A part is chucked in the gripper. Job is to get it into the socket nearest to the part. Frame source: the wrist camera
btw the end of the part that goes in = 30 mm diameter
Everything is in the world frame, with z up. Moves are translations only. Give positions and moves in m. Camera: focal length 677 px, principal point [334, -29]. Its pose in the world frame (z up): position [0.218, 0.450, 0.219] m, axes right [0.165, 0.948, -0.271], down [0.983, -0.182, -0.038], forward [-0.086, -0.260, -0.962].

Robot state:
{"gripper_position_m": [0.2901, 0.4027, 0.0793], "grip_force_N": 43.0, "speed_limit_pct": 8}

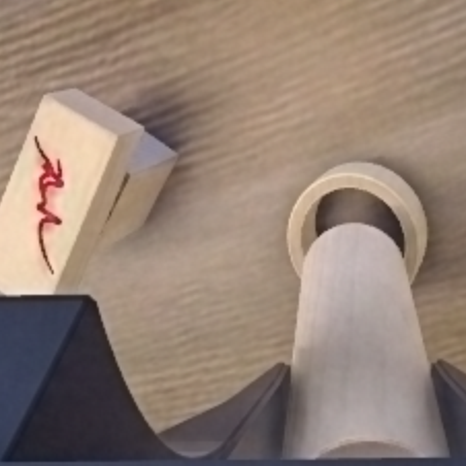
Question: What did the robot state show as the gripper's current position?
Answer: [0.2901, 0.4027, 0.0793]
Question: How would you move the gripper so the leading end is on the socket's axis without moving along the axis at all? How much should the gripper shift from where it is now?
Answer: [-0.0061, -0.0021, 0.0000]
